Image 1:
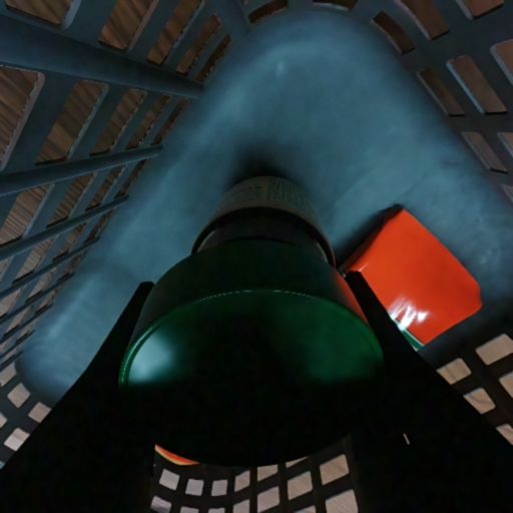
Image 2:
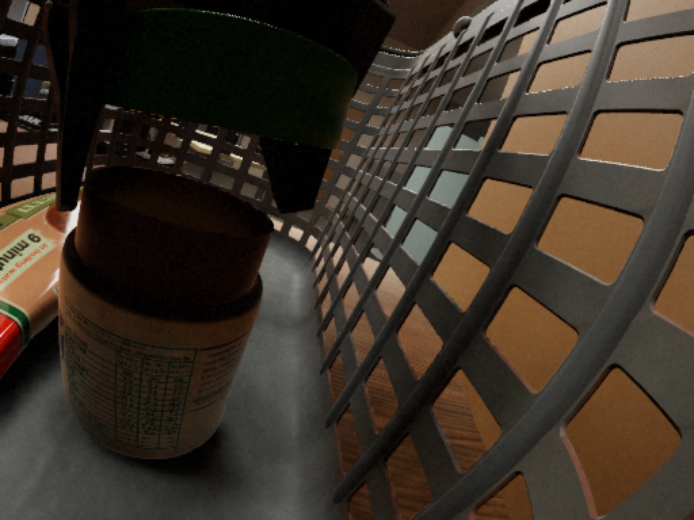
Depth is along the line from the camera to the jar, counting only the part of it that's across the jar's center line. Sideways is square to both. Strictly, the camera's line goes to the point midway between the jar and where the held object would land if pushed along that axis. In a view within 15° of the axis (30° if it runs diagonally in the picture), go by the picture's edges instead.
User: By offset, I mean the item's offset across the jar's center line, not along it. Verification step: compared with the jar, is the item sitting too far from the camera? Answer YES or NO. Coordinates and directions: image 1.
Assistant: NO
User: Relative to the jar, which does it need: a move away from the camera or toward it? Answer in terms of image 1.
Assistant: away
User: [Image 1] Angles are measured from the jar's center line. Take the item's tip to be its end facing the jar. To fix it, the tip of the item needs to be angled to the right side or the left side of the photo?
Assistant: It needs to be angled to the right side.
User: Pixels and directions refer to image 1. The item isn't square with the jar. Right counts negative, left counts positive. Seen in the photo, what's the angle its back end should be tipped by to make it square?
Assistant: 8°
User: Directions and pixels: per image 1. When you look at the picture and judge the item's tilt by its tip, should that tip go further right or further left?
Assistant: The tip should go further right.
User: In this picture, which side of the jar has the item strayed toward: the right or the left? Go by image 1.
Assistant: It has strayed toward the left.
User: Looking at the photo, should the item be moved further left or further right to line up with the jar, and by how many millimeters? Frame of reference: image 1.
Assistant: Further right, 0.9 mm
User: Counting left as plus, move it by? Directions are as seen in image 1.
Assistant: -0.9 mm
